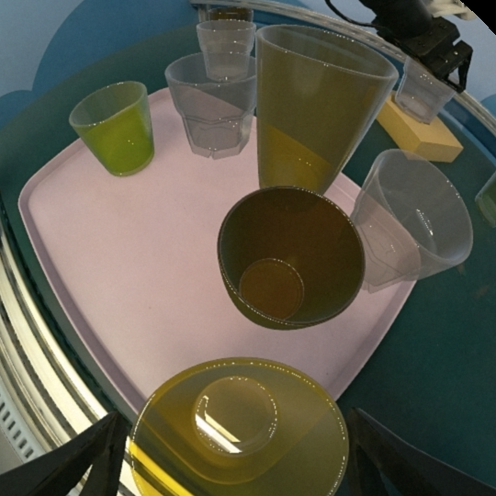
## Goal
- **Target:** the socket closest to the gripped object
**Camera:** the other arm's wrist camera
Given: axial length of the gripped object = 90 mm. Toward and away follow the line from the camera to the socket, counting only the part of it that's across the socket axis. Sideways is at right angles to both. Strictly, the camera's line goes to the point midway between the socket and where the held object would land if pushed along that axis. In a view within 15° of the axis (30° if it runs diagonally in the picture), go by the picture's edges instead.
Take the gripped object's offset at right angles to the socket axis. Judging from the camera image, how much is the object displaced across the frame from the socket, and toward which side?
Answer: 2.5 mm toward the right
